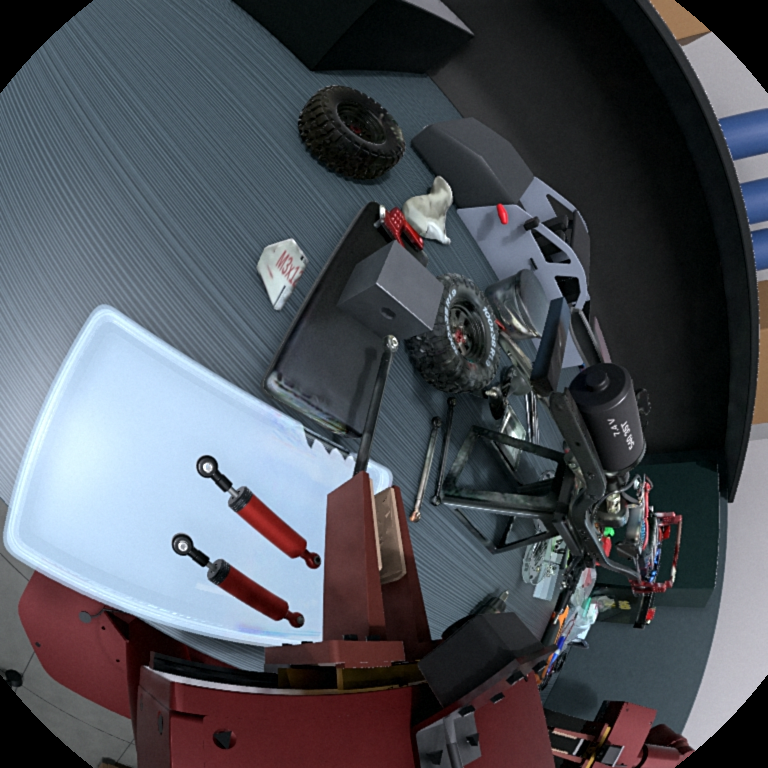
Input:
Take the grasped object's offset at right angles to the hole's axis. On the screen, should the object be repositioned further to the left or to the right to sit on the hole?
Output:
It should be repositioned further to the left.
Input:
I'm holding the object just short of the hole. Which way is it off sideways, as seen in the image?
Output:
Right.
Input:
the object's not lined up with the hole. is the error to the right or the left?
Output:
to the right
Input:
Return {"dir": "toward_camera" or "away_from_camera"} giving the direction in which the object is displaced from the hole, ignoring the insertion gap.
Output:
{"dir": "toward_camera"}
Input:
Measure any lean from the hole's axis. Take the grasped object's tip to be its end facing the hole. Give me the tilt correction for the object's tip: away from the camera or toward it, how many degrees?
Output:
Toward the camera, 7°
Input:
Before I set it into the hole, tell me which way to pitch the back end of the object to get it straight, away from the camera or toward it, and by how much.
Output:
Away from the camera by 7°
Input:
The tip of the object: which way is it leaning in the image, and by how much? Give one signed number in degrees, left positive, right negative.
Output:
4°
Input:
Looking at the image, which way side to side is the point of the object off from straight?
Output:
Left
